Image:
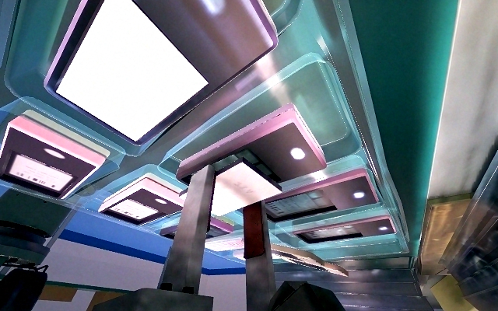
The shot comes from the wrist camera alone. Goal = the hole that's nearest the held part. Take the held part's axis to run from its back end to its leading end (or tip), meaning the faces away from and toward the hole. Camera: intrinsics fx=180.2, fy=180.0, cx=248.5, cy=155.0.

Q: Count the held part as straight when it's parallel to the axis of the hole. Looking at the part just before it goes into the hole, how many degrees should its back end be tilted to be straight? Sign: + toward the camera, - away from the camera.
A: -1.7°

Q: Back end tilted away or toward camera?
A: toward

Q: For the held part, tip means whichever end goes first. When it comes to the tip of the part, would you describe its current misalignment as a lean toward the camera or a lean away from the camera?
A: Away

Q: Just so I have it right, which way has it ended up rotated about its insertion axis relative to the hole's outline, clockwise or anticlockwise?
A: Anticlockwise

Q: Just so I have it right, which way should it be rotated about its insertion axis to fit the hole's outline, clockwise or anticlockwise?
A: Clockwise

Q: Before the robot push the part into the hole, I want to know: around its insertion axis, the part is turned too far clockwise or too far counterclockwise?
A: Too far counterclockwise
